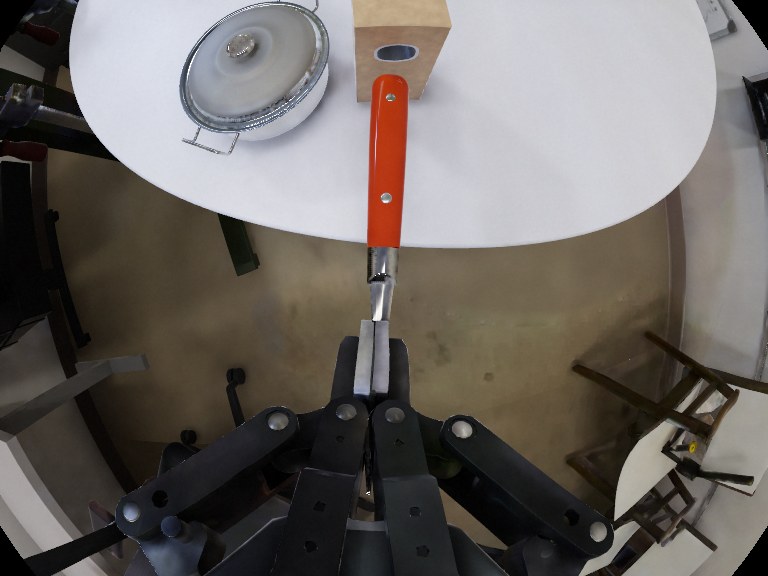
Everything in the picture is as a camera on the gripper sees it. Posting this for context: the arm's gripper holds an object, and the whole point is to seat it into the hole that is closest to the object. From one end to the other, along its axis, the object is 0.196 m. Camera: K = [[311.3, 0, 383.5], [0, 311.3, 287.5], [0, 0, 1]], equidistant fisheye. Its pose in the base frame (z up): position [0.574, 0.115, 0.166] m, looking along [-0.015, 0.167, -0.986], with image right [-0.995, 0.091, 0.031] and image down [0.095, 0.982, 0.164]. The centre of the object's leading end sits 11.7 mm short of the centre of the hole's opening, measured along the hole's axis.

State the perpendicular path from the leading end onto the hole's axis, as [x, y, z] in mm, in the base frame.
[-3.7, 0.0, 4.7]

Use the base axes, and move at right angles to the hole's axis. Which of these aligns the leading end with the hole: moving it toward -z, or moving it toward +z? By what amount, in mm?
5 mm +z

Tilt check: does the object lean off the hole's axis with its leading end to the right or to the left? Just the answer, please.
right

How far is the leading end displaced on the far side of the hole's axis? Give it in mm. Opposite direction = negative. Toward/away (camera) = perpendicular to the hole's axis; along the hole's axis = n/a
4

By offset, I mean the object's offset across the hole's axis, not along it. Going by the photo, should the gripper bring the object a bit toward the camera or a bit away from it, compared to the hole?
A bit toward the camera, 4 mm.

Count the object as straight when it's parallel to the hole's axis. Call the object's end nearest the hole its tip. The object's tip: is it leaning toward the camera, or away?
away

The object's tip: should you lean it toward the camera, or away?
toward

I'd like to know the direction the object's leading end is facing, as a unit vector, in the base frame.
[-0.14, -0.97, -0.18]

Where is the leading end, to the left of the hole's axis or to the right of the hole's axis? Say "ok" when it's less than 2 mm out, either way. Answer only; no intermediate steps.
left

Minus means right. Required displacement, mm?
-4 mm

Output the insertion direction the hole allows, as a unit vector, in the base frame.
[0.00, -1.00, 0.00]

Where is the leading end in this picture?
(390, 76)

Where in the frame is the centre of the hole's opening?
(396, 53)

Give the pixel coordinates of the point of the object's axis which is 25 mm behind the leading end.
(389, 116)

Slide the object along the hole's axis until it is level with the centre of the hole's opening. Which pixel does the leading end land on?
(388, 58)
